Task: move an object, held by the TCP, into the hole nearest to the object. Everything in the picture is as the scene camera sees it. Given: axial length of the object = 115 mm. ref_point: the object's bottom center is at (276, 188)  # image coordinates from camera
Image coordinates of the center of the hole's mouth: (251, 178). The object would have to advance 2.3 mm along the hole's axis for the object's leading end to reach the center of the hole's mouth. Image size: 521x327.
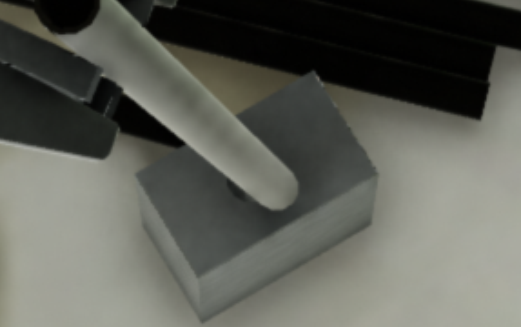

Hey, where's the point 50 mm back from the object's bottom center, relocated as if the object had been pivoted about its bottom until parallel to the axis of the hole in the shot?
(280, 43)
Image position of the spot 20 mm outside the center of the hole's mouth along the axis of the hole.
(251, 126)
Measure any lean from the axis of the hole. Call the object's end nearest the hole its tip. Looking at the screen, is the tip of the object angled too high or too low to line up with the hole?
Too high
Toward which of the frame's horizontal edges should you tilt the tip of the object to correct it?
Toward the bottom edge
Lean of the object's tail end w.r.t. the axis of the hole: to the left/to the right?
left
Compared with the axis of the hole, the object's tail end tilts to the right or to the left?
left
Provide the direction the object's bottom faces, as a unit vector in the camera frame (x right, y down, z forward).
[0.18, 0.12, 0.98]
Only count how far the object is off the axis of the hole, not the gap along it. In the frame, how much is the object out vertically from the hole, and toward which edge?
1.6 mm, toward the bottom edge
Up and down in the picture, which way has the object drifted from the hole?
Down
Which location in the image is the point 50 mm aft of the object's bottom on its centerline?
(207, 126)
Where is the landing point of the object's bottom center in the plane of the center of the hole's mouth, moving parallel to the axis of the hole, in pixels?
(276, 194)
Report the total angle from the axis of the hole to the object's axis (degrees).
10.5°
